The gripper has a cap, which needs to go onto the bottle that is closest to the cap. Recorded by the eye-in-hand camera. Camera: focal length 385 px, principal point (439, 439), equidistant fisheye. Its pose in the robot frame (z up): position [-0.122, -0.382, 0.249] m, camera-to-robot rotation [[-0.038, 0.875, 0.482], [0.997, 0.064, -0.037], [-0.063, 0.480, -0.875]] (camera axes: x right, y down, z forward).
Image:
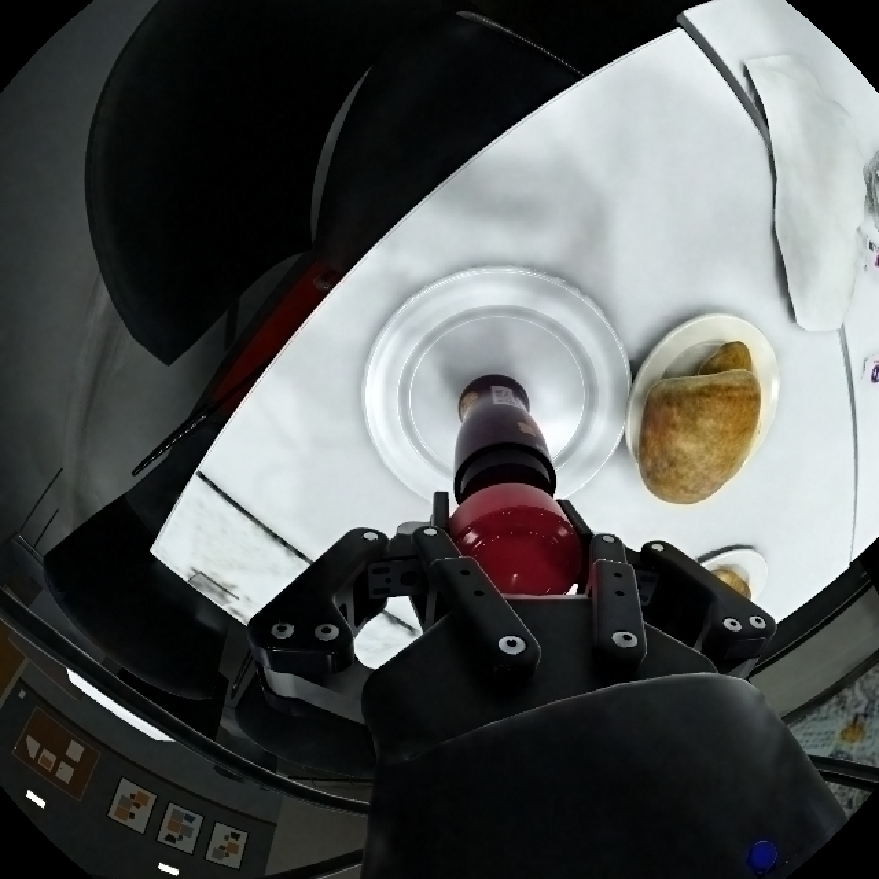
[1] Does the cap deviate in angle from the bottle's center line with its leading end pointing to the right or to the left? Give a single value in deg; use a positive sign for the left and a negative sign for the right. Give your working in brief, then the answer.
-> Leading end at (506, 539)
20 mm back along its center line: (514, 568)
If it were straight, that would be at (510, 577)
The difference has a component of 4.8 px to the right
At about 2.8 px/mm, that's 4.8 / 2.8 = 1.7 mm
Its back end leans asin(1.7 / 20) = 5° that way, so its leading end points to the left
=> 5
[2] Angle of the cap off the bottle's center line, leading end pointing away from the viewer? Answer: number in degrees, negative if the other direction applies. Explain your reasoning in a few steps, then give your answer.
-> Leading end at (506, 539)
20 mm back along its center line: (514, 568)
If it were straight, that would be at (510, 577)
The difference has a component of 7.6 px toward the viewer
At about 1.81 px/mm, that's 7.6 / 1.81 = 4.2 mm
Its back end leans asin(4.2 / 20) = 12° that way, so its leading end points away from the viewer
=> 12
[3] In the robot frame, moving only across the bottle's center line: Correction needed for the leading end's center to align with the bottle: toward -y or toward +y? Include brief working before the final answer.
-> Move to the right ≈ 2.1 mm, along [-0.23, 0.97, 0.00]
Move away from the viewer ≈ 0.0 mm, along [0.97, 0.23, 0.00]
y: 2.1 × 0.97 + 0.0 × 0.23 = 2.0 mm
=> +y
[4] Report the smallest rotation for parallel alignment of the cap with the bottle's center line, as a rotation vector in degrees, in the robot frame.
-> [2, 13, 0]
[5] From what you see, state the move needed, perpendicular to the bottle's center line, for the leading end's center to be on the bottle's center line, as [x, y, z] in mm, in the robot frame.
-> [-0.5, 2.1, 0.0]
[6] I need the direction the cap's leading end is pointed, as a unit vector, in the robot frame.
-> [0.23, -0.04, -0.97]
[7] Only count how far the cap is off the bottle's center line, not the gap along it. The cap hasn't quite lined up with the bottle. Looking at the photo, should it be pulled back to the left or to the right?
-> It should be pulled back to the right.
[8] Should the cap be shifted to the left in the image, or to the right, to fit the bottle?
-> It should be shifted to the right.
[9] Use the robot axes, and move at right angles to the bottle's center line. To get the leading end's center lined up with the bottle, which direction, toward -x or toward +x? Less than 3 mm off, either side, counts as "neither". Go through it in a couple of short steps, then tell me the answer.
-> Move to the right ≈ 2.1 mm, along [-0.23, 0.97, 0.00]
Move away from the viewer ≈ 0.0 mm, along [0.97, 0.23, 0.00]
x: 2.1 × -0.23 + 0.0 × 0.97 = -0.5 mm
=> neither
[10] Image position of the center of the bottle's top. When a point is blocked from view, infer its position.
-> (507, 502)
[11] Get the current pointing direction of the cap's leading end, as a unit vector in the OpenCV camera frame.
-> [0.02, -0.27, 0.96]
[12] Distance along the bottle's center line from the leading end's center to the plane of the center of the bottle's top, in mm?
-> 23.7 mm
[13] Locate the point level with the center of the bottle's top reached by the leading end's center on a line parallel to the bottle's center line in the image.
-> (502, 503)
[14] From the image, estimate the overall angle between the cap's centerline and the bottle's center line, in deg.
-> 13°
